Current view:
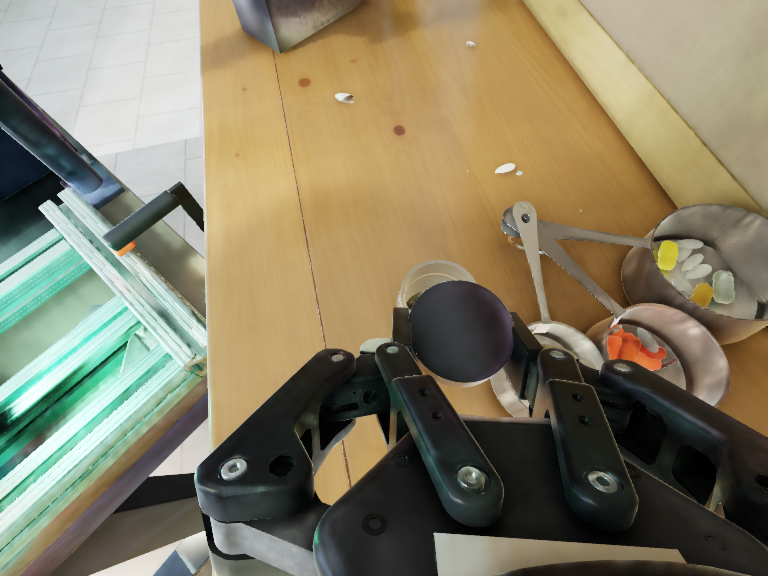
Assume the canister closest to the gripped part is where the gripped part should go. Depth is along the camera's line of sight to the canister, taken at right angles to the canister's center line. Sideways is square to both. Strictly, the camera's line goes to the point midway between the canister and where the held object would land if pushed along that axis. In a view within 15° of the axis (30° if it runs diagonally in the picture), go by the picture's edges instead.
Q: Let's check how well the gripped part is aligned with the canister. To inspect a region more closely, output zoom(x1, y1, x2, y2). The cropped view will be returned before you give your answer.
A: zoom(320, 210, 640, 530)
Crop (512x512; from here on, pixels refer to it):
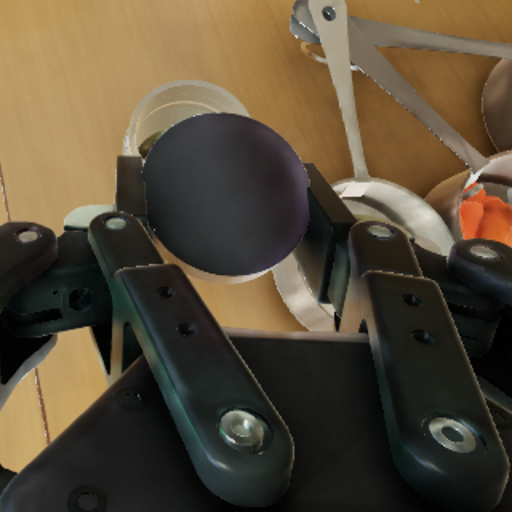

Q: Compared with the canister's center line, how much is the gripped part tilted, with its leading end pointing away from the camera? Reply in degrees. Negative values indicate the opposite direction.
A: +1

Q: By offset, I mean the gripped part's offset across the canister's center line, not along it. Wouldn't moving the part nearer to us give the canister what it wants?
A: No

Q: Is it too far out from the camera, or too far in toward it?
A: Too far in toward the camera, 20.8 mm.

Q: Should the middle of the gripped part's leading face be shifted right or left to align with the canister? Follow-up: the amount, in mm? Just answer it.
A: left, 13.3 mm

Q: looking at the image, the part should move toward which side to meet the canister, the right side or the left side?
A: the left side

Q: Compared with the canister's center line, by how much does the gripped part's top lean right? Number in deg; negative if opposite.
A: +2
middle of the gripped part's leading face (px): (217, 202)
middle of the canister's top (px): (191, 133)
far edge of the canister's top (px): (209, 82)
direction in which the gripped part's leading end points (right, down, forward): [0.01, 0.42, 0.91]
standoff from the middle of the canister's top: 7.3 mm
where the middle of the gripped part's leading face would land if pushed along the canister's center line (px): (213, 210)
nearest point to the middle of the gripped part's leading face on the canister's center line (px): (194, 123)
